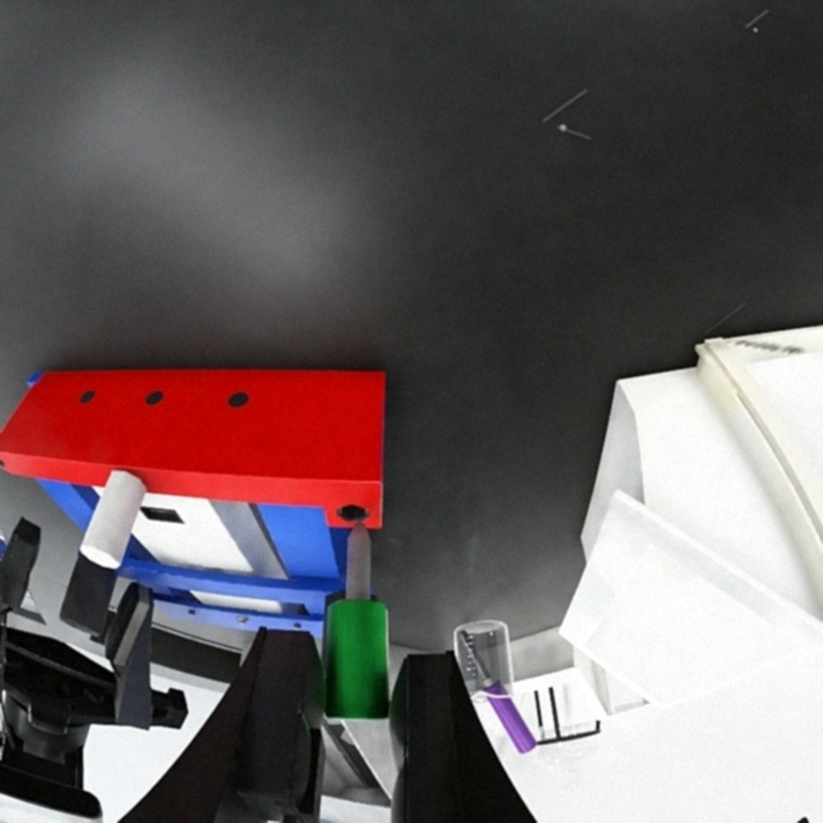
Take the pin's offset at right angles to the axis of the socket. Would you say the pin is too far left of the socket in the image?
No
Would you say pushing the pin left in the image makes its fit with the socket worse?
No
